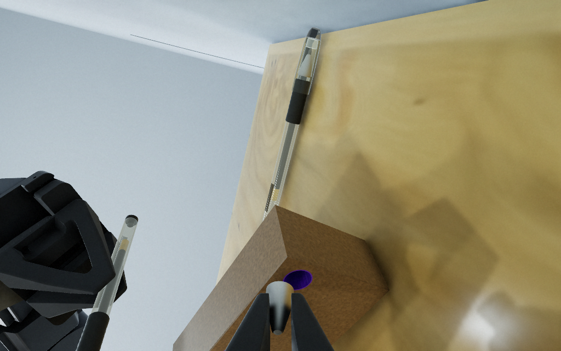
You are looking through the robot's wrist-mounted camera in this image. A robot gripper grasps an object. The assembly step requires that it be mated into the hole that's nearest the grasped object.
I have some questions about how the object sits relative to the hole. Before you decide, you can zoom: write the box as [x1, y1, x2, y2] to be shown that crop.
[210, 231, 330, 351]
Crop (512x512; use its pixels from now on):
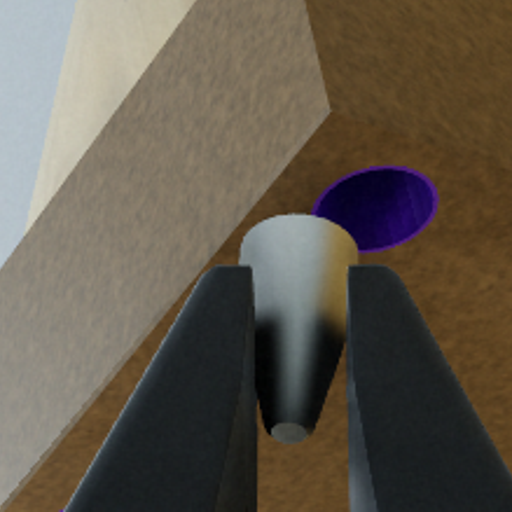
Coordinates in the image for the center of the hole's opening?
(374, 210)
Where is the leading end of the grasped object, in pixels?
(299, 254)
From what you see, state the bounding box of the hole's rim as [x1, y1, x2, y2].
[315, 168, 433, 250]
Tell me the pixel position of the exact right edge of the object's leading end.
(358, 249)
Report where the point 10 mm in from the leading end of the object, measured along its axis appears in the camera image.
(292, 373)
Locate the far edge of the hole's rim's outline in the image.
(382, 247)
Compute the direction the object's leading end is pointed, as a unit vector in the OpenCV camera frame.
[0.05, -0.55, 0.83]
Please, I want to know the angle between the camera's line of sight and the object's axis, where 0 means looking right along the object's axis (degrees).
51°
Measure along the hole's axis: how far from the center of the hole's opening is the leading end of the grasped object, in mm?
5 mm
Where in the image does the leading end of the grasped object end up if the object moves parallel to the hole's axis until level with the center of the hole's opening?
(289, 203)
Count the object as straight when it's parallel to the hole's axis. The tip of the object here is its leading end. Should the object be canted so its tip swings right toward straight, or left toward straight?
Left
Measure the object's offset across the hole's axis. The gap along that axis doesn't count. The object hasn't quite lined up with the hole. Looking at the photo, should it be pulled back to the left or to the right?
It should be pulled back to the right.
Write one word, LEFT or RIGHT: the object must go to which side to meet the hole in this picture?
RIGHT
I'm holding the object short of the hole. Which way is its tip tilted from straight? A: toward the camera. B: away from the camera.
B
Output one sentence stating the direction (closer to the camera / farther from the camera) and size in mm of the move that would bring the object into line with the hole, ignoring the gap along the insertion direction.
Move it 3 mm farther from the camera.
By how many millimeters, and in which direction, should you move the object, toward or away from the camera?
3 mm away from the camera
